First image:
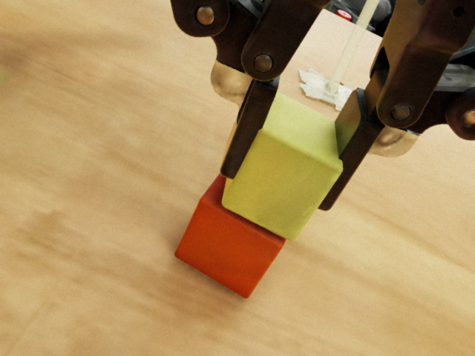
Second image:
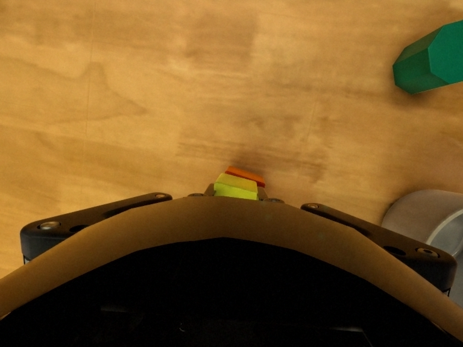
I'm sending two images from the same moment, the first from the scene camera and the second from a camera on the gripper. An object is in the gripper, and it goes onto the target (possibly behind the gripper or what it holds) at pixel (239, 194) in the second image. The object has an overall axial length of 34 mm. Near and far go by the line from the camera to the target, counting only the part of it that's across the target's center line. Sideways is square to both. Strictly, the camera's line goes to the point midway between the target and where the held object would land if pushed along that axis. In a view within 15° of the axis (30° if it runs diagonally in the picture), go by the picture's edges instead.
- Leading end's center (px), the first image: (260,198)
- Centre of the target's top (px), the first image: (254,200)
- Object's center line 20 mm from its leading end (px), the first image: (283,157)
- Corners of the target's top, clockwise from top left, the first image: (230,159), (304,202), (282,248), (199,198)
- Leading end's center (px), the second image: (237,194)
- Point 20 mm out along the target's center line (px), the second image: (238,201)
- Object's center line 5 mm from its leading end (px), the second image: (237,196)
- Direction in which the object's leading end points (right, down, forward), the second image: [0.07, -0.17, 0.98]
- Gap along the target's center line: 1 mm
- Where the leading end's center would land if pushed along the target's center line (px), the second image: (237,194)
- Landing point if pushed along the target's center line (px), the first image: (258,201)
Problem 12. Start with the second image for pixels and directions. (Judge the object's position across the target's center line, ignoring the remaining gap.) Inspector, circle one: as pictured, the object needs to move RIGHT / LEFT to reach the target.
Right
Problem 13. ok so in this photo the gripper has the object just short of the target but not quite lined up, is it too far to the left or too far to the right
too far to the left
